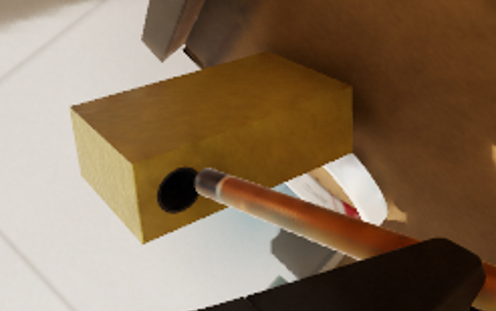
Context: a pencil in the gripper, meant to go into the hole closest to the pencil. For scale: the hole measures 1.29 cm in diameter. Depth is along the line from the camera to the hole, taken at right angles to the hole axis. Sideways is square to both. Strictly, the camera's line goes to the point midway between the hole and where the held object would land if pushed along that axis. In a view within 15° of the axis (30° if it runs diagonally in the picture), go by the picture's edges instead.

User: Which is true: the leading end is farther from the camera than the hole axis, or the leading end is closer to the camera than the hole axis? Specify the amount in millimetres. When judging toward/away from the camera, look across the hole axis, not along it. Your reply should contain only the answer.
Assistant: Closer, 7.7 mm

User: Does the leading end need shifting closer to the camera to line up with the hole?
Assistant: No

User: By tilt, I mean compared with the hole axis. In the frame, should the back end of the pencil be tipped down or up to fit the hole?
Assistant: down
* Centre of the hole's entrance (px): [180, 190]
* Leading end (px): [203, 180]
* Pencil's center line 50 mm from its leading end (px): [325, 226]
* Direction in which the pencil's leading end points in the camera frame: [-0.66, -0.04, 0.75]
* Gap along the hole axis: 14.8 mm
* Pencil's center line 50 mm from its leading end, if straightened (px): [316, 271]
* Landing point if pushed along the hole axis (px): [178, 160]
